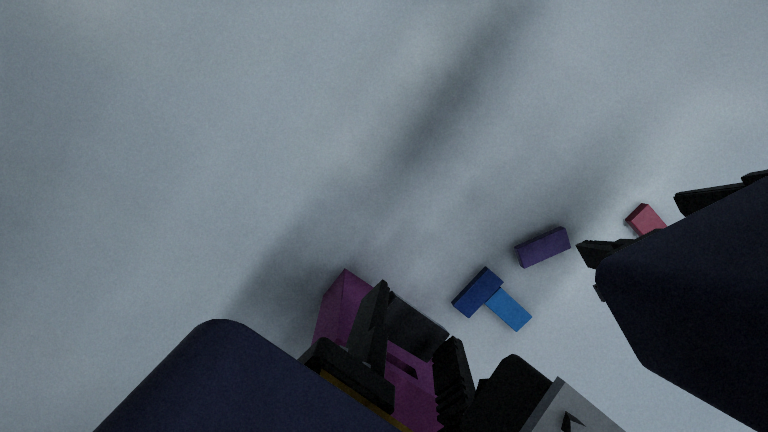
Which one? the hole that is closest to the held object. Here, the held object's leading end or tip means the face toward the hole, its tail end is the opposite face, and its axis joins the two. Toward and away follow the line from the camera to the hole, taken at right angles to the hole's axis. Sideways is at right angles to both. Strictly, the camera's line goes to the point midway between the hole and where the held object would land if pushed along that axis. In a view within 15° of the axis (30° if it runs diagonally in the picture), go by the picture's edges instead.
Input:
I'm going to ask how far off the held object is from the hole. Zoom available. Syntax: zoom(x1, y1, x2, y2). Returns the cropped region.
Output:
zoom(310, 252, 490, 432)
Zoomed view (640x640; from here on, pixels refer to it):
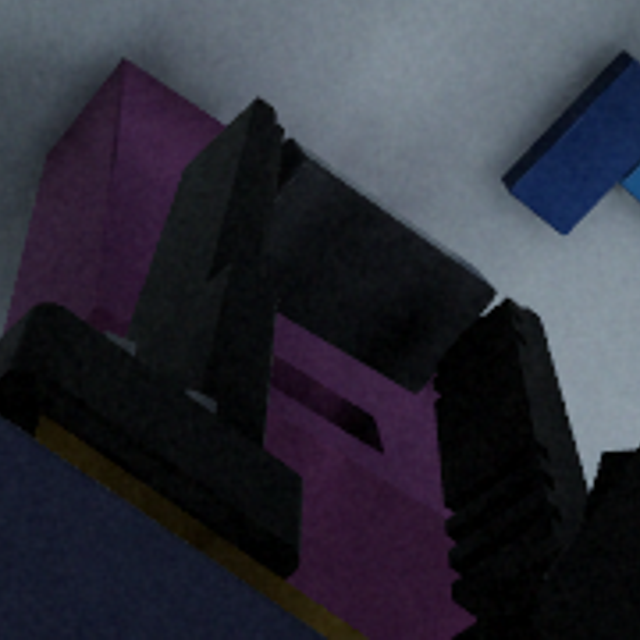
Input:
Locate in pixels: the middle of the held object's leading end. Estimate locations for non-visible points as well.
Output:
[311, 325]
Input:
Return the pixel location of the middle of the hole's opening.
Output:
[271, 368]
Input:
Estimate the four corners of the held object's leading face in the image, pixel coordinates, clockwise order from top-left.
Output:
[195, 245], [396, 367], [418, 399], [210, 275]
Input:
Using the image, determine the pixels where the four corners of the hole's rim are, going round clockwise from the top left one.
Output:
[157, 280], [375, 417], [385, 456], [157, 314]
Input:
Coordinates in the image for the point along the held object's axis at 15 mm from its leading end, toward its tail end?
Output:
[378, 242]
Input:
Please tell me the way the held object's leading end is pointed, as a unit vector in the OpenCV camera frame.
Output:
[-0.64, 0.77, -0.04]
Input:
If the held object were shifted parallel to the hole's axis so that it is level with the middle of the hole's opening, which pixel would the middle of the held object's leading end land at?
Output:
[241, 408]
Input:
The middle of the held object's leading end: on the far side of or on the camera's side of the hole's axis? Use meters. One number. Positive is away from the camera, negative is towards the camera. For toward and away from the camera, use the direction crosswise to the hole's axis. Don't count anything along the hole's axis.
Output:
-0.015
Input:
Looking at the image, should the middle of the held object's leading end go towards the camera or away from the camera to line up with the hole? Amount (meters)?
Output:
Away, 0.015 m
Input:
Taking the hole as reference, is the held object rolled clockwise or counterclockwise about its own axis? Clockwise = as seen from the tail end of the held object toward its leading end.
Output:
Counterclockwise
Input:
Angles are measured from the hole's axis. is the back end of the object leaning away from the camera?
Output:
yes
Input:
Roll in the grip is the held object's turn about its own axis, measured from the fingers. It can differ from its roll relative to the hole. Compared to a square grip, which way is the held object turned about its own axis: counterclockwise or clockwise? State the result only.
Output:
Counterclockwise
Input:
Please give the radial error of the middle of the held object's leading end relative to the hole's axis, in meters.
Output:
0.015 m
